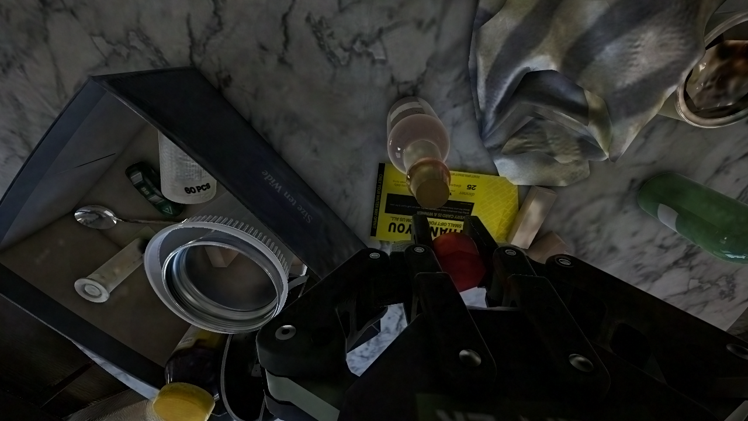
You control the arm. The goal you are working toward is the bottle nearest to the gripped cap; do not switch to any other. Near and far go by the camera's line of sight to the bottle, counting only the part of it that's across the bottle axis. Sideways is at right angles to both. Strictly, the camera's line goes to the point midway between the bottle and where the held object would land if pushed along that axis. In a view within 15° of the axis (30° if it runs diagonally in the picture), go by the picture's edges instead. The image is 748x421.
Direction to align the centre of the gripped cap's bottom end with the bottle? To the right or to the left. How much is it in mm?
0.7 mm left

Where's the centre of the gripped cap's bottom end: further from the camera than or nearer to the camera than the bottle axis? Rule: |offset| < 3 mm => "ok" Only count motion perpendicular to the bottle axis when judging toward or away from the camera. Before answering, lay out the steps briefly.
Leading end at (451, 252), bottle at (432, 194)
Gap along the axis ≈ 29.1 mm
Pushed straight on, it lands at (442, 221)
Its miss has a component of 28.5 px further from the camera
Scale that way ≈ 1.58 px/mm
Offset = 28.5 / 1.58 = 18.0 mm
So: Further

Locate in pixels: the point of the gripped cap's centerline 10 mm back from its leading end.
(456, 266)

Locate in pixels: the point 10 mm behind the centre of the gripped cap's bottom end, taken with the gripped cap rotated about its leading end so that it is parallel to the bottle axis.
(456, 266)

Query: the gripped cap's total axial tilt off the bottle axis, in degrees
1
